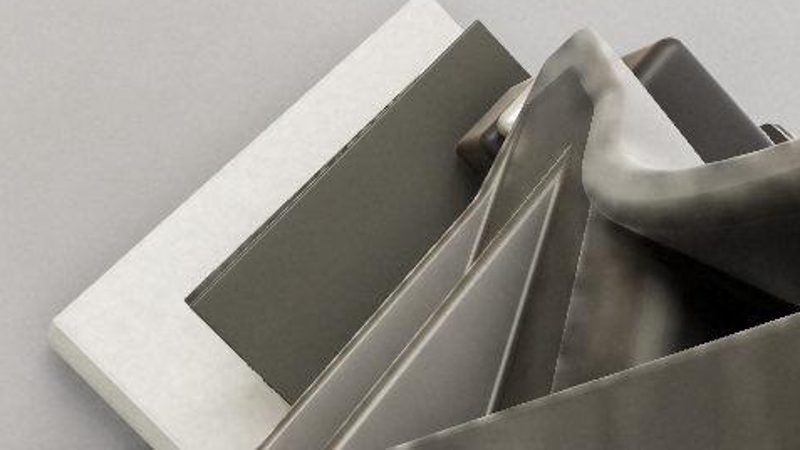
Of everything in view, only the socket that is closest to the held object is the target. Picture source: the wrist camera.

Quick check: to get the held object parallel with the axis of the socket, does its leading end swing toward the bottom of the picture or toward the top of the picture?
down

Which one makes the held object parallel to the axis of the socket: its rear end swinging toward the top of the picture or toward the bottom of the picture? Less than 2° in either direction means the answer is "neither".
up

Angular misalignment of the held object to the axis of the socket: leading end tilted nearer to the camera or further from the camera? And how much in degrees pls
further, 8°

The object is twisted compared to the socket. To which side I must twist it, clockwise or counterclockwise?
Clockwise

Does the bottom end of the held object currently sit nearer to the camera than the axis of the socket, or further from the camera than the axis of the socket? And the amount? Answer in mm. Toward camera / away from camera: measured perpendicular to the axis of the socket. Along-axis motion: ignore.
nearer, 5.7 mm

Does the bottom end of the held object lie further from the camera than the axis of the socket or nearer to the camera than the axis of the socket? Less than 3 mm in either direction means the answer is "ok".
nearer

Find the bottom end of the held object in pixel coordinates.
[459, 276]

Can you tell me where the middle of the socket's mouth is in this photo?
[414, 282]

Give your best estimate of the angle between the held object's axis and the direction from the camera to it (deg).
19°

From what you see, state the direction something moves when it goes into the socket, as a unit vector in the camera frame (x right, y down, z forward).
[-0.38, 0.26, 0.89]

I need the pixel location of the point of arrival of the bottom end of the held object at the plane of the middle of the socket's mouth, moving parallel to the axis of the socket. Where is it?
[393, 300]

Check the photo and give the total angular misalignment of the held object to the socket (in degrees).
10°
